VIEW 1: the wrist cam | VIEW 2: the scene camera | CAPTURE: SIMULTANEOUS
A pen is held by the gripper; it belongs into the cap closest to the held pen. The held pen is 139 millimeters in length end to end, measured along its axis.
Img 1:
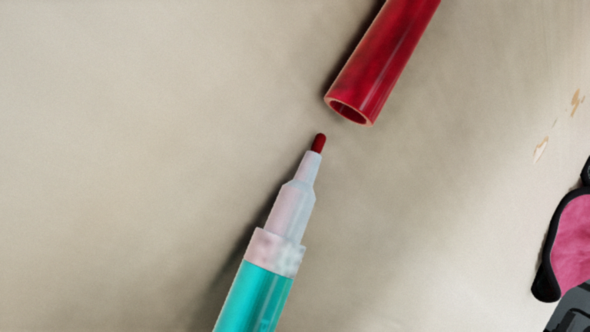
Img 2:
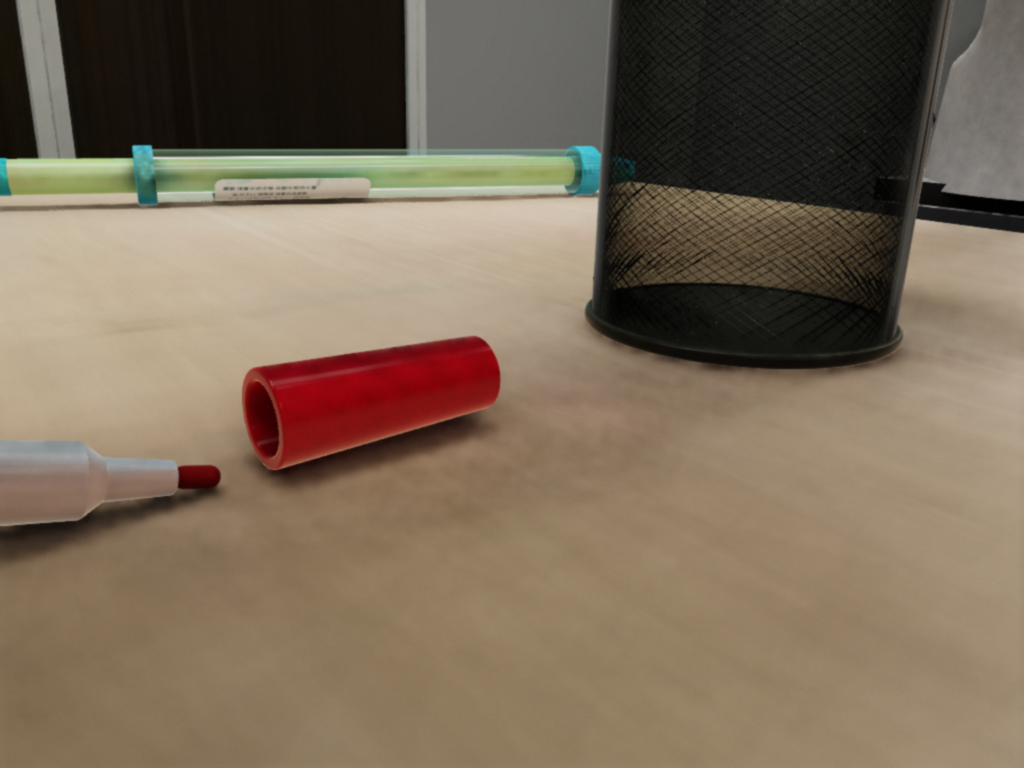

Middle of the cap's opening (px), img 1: (347, 112)
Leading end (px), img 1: (322, 133)
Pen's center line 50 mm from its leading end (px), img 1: (260, 289)
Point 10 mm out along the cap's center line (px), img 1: (330, 141)
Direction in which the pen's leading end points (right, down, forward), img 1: [0.37, -0.90, 0.22]
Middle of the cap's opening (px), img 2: (261, 419)
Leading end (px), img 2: (219, 476)
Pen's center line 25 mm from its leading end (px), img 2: (38, 481)
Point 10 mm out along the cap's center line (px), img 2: (199, 433)
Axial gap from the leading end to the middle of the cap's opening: 8.3 mm
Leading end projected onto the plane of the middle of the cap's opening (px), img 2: (270, 463)
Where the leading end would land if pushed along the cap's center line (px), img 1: (335, 111)
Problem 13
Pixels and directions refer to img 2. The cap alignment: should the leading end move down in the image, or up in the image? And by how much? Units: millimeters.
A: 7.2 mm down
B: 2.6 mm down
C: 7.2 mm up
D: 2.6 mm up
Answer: C
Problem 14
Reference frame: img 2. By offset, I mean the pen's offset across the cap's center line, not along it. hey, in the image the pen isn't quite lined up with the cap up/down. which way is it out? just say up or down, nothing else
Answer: down
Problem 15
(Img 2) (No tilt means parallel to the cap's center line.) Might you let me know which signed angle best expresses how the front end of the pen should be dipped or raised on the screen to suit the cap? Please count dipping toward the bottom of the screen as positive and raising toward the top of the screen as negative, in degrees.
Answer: -12.4°
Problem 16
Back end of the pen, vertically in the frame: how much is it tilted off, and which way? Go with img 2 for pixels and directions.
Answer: 12.4°, up
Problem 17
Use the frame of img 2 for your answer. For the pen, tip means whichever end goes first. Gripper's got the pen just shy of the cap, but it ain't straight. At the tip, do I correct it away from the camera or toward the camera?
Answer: Toward
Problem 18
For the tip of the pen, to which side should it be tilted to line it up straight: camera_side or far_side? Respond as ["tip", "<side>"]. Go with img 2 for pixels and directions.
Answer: ["tip", "camera_side"]
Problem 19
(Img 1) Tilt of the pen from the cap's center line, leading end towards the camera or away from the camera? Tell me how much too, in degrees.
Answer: Away, 9.8°
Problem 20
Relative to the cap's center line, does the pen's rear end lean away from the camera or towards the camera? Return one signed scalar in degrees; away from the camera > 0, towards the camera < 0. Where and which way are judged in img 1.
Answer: -9.8
